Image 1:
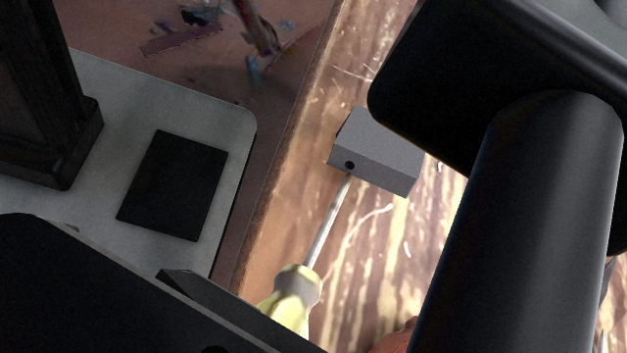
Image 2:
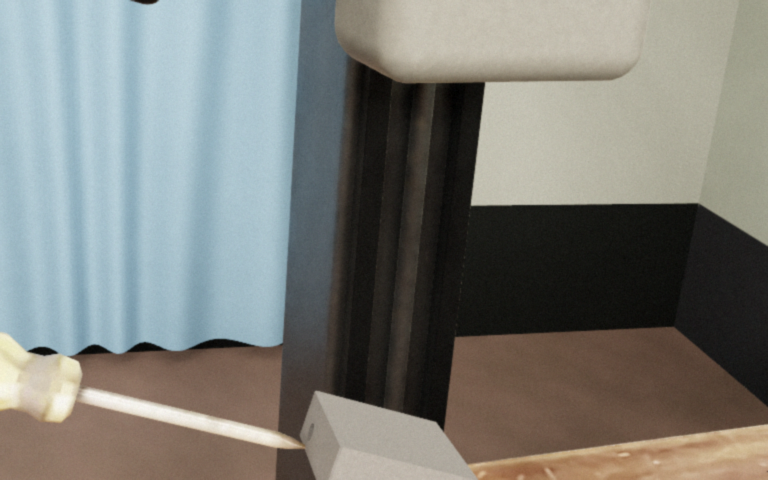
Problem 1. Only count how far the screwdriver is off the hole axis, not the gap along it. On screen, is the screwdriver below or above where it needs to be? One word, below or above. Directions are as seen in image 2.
below
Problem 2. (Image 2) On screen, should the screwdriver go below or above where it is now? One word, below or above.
above
